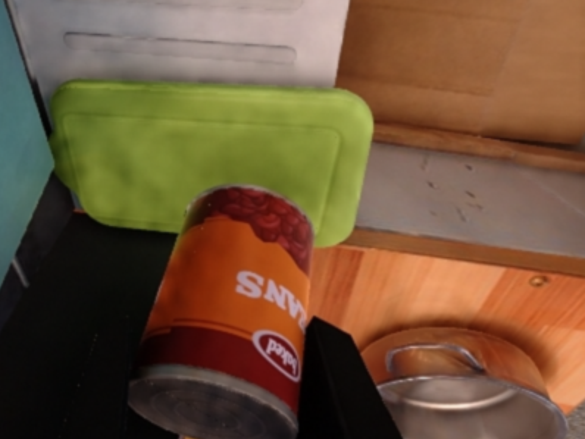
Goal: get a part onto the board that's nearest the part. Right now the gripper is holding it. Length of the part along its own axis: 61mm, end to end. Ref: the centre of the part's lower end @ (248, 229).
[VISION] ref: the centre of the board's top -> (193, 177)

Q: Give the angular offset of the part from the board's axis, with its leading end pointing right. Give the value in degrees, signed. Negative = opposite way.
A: 1
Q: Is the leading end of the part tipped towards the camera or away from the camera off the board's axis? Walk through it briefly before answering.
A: If it were straight, the part would be seen about 47° from end-on
It's seen about 51° from end-on
Its tail end leans 51 - 47 = 4° away from the camera, so its leading end points towards the camera
Final answer: towards
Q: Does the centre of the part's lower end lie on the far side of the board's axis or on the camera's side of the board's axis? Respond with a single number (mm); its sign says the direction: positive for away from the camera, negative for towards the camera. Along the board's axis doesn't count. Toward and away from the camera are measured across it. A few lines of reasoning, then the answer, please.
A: Leading end at (248, 229), board at (193, 177)
Gap along the axis ≈ 28.9 mm
Pushed straight on, it lands at (258, 176)
Its miss has a component of 18.0 px towards the camera
Scale that way ≈ 1.91 px/mm
Offset = 18.0 / 1.91 = 9.4 mm
Final answer: -9.4
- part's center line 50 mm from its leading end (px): (216, 372)
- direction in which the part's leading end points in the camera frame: [0.22, -0.70, 0.68]
